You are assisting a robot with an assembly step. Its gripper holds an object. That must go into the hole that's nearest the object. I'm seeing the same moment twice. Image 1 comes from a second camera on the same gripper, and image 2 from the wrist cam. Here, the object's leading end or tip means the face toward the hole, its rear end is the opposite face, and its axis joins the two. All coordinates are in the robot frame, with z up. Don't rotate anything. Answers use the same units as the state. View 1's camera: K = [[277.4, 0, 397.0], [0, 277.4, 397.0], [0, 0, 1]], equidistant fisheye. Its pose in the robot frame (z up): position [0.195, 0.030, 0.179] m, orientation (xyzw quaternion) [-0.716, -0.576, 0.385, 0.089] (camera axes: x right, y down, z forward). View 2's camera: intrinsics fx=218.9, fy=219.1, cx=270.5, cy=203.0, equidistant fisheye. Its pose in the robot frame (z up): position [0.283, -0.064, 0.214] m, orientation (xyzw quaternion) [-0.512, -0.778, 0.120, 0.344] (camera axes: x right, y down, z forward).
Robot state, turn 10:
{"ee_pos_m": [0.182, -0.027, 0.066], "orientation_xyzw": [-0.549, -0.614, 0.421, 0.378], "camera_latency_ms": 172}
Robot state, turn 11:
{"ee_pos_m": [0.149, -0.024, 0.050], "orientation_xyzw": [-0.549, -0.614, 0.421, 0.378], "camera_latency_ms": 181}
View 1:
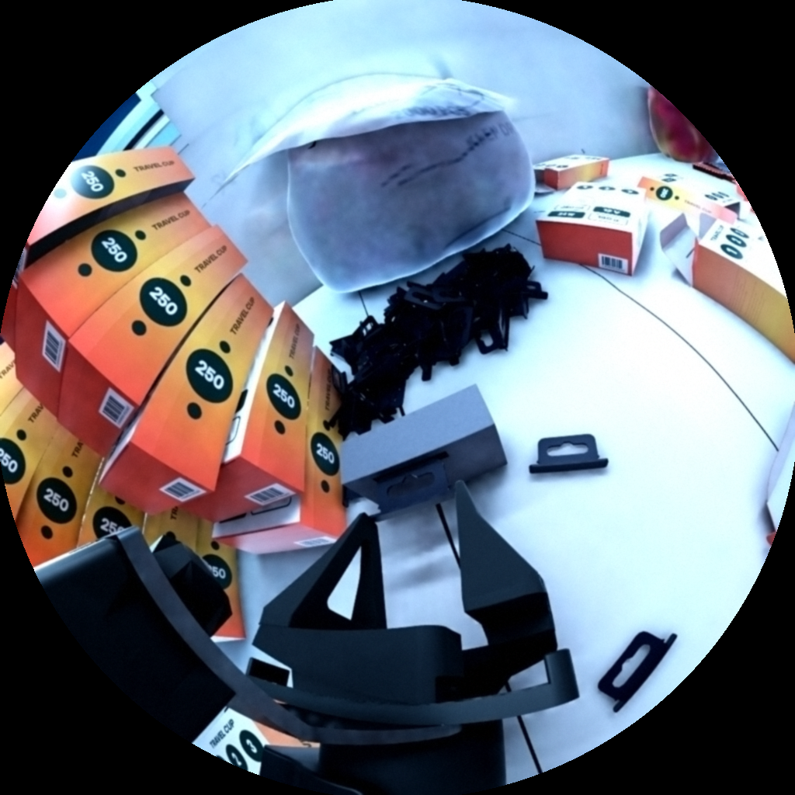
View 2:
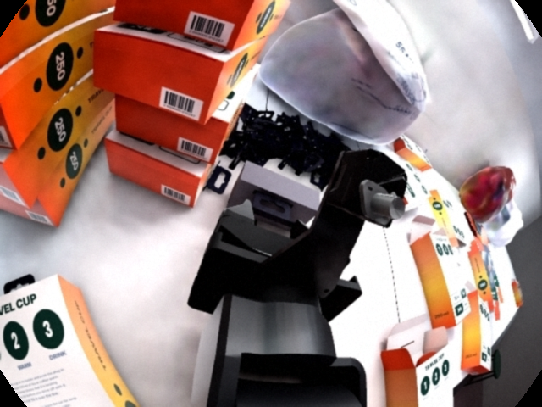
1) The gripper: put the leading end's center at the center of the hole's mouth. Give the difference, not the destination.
[-0.001, 0.001, -0.002]
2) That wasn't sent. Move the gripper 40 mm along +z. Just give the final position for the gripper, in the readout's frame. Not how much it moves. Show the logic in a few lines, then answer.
Now at [0.149, -0.024, 0.050]
Move by [0.000, 0.000, 0.040]
x: 0.149 + 0.000 = 0.149
y: -0.024 + 0.000 = -0.024
z: 0.050 + 0.040 = 0.090
=> [0.149, -0.024, 0.090]
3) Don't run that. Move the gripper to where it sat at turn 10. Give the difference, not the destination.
[0.033, -0.003, 0.016]
